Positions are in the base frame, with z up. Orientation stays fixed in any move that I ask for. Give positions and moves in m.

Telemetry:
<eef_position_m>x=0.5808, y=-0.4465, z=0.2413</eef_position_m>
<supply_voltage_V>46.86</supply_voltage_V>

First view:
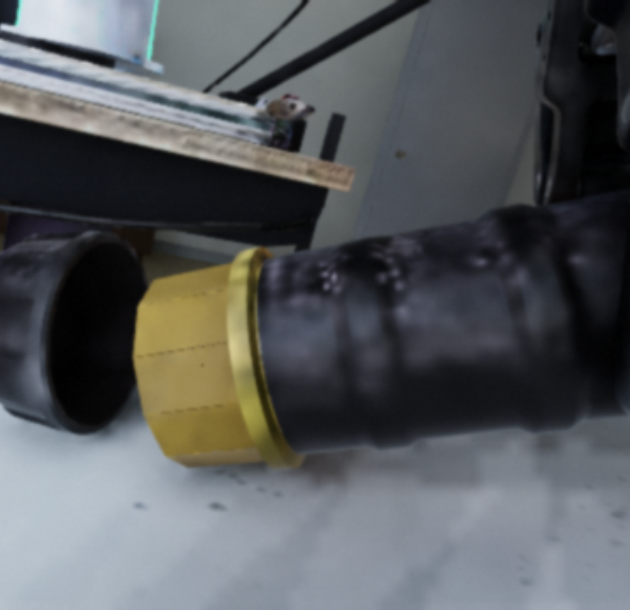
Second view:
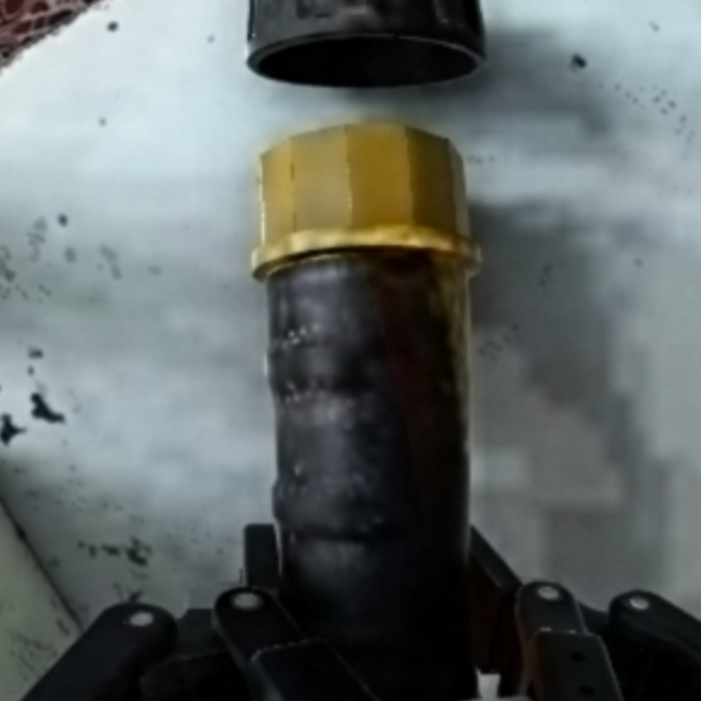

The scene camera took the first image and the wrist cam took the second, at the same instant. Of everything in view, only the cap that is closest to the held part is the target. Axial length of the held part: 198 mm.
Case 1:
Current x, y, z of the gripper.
x=0.5808, y=-0.4465, z=0.2413

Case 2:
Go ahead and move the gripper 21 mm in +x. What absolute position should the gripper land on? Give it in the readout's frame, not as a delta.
x=0.6018, y=-0.4465, z=0.2413
